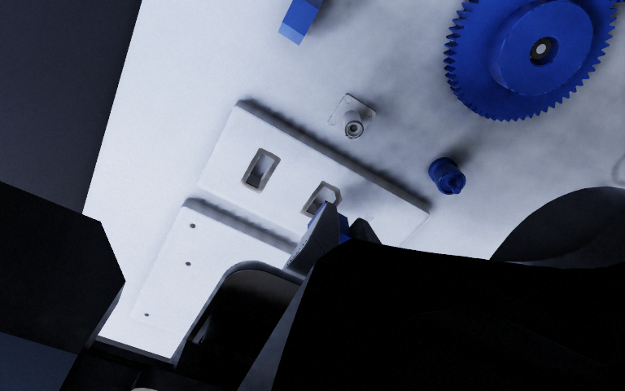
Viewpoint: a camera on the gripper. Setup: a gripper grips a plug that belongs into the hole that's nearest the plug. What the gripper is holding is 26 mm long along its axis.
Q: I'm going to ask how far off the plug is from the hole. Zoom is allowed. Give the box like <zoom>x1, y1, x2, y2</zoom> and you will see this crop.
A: <zoom>260, 140, 360, 240</zoom>
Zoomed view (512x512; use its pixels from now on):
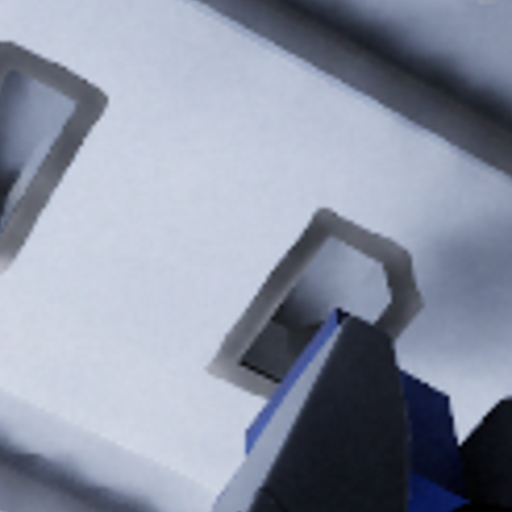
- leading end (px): [324, 389]
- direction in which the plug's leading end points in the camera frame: [-0.01, -0.48, 0.88]
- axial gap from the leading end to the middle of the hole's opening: 14.8 mm
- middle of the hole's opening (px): [323, 322]

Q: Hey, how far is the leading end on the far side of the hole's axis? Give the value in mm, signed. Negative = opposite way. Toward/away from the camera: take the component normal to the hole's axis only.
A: -2.0

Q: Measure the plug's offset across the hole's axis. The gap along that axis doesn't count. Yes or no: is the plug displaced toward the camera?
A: Yes
